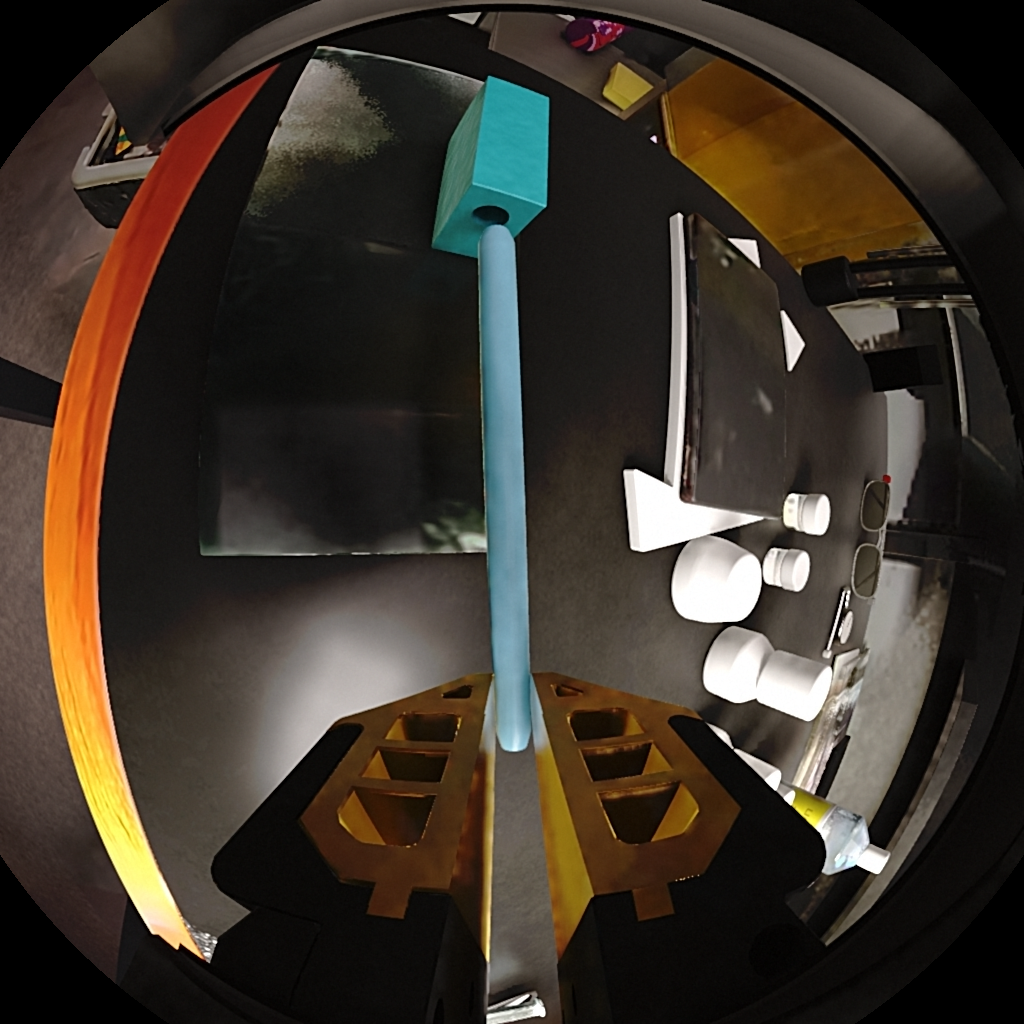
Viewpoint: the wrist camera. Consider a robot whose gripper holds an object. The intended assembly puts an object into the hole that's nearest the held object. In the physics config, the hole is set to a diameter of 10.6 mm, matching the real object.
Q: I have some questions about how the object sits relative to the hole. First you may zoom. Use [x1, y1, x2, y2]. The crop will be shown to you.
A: [360, 150, 590, 380]
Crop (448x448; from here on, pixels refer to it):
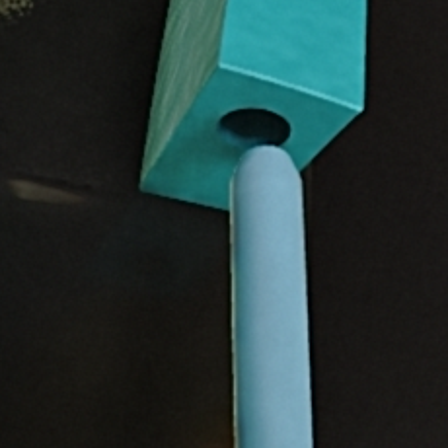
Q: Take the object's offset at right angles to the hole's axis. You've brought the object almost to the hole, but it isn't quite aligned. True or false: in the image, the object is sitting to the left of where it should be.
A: False
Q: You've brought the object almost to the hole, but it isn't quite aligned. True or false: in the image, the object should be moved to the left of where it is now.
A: True
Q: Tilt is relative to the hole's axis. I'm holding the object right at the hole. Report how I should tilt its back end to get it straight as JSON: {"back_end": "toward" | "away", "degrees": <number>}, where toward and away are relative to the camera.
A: {"back_end": "away", "degrees": 6}
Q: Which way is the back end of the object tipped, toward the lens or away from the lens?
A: Toward the lens
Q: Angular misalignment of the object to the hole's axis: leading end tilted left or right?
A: left
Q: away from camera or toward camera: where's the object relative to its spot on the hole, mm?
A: toward camera, 6 mm
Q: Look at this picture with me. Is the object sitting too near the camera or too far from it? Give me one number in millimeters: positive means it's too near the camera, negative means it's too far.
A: +6 mm
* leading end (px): (264, 162)
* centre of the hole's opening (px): (253, 129)
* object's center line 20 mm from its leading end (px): (268, 283)
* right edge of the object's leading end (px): (294, 162)
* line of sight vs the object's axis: 50°
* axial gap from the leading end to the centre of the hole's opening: 0.010 m
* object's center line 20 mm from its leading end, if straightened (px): (254, 291)
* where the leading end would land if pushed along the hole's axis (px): (269, 107)
